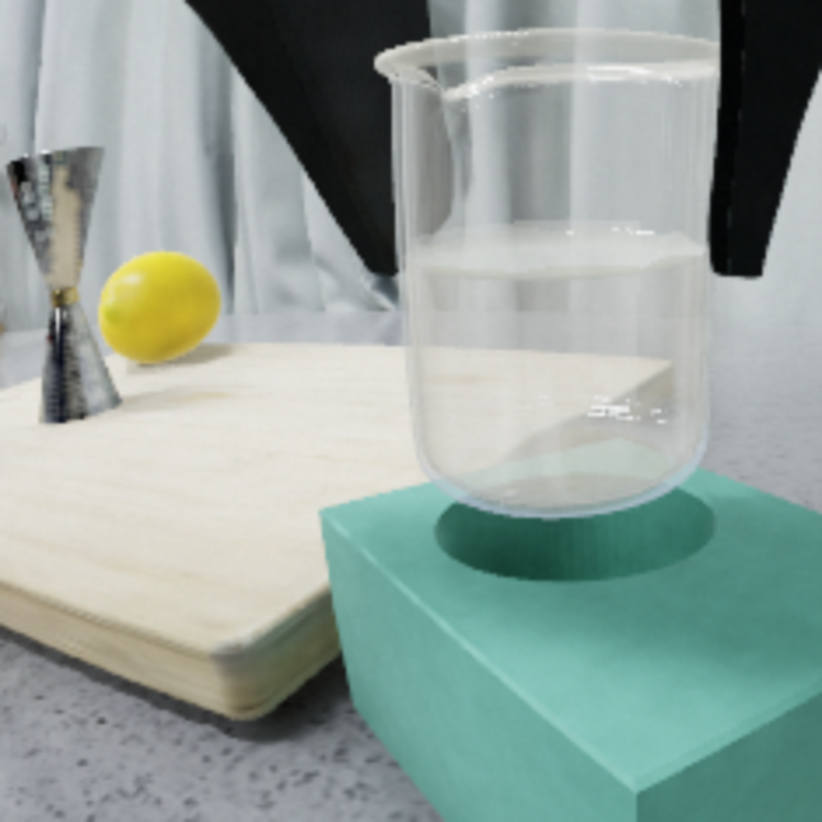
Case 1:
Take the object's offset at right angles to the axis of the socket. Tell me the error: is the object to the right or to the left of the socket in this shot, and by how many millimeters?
To the left, 1.6 millimeters
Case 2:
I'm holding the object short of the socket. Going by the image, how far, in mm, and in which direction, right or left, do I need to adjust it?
1.6 mm, right
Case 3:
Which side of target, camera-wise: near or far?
Near.
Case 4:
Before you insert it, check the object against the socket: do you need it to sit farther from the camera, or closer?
Farther
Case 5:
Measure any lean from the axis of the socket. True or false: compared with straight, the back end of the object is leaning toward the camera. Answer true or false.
true
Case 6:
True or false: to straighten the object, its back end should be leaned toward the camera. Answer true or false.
false
